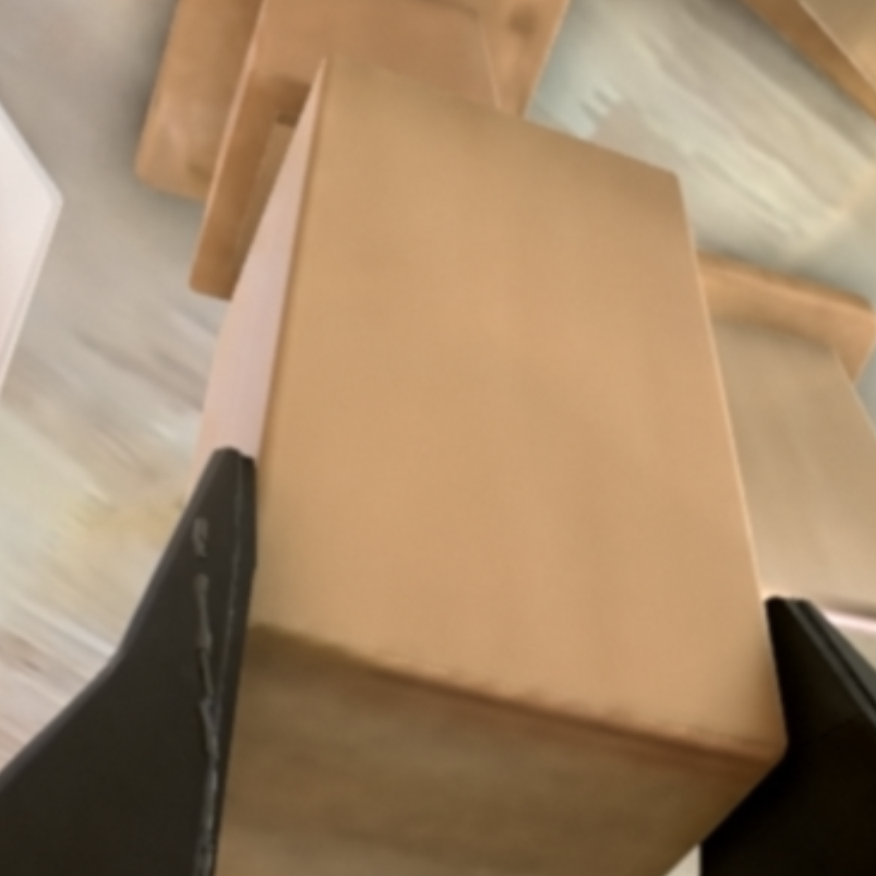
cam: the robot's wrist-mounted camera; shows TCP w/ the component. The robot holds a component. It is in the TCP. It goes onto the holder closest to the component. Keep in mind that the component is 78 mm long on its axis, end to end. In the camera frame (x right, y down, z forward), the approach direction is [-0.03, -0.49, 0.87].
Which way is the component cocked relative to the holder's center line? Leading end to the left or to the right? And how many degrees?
right, 3 degrees

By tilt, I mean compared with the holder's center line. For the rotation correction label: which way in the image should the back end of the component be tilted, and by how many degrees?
Right, 3°

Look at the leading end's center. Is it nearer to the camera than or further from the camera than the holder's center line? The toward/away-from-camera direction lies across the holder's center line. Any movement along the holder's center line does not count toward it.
further

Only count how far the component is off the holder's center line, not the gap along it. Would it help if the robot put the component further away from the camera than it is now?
No

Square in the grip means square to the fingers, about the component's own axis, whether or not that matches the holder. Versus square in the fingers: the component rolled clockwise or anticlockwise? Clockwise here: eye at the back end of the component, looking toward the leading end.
clockwise

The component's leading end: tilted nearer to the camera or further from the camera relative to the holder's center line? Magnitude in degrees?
nearer, 9 degrees

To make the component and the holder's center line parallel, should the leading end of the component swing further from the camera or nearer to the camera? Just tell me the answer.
further

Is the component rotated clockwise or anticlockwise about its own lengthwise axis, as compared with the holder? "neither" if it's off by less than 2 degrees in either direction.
clockwise

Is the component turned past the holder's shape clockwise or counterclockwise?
clockwise

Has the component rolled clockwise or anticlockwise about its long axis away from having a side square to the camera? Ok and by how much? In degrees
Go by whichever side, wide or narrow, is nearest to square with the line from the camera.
clockwise, 20 degrees

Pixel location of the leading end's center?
(440, 258)

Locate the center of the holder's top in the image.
(343, 218)

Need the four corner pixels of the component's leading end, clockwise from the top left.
(326, 48), (684, 172), (534, 434), (216, 338)

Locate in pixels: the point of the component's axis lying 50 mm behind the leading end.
(432, 581)

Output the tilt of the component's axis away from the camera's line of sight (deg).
36 degrees

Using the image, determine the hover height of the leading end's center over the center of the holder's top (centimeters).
0.6 cm

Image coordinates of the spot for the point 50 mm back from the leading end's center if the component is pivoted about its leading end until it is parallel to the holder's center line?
(463, 518)

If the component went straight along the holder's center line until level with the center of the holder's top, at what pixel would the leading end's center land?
(438, 234)

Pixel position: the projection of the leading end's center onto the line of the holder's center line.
(342, 242)

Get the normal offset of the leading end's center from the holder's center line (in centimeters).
1.2 cm
